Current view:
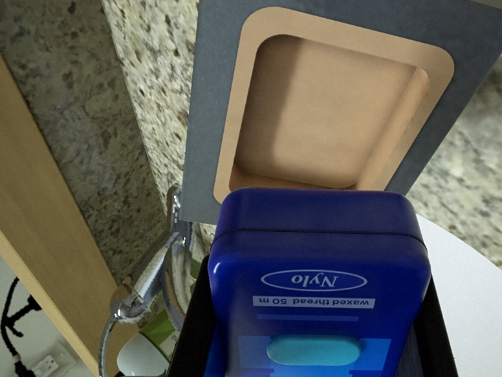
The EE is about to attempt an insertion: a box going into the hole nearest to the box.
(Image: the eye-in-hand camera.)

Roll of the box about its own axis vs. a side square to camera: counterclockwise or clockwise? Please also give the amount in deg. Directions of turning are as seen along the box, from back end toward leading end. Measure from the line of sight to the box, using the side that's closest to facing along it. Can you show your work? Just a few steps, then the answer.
Across its leading end, its midline runs from [230, 274] to [393, 278]
Square to the camera, that would run from [230, 277] to [394, 275]
So it's rolled about 3° clockwise
Answer: Clockwise, 3°

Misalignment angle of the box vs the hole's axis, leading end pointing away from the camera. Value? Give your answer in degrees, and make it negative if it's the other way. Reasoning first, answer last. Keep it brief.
If it were straight, the box would be seen about 61° from end-on
It's seen about 52° from end-on
Its back end leans 61 - 52 = 9° closer to the camera, so its leading end points farther from the camera
Answer: 9

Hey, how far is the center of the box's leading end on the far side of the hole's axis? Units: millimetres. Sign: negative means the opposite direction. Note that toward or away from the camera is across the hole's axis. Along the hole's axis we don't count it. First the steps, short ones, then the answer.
Leading end at [312, 276], hole at [317, 142]
Gap along the axis ≈ 38.5 mm
Pushed straight in, it lands at [311, 158]
Its miss has a component of 16.0 px farther from the camera
Scale that way ≈ 2.49 px/mm
Offset = 16.0 / 2.49 = 6.4 mm
Answer: 6.4

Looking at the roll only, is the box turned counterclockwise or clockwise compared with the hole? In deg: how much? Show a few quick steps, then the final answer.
Across its leading end, its midline runs from [230, 274] to [393, 278]
Matched to the hole, that would run from [231, 262] to [389, 289]
So it's rolled about 13° counterclockwise
Answer: Counterclockwise, 13°

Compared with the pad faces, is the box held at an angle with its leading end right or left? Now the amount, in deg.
Left, 2°
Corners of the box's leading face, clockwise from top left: [220, 181], [417, 187], [377, 343], [236, 341]
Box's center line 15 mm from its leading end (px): [313, 335]
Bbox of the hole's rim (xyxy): [226, 27, 438, 217]
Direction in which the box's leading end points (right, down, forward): [0.00, -0.61, 0.79]
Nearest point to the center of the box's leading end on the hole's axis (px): [320, 261]
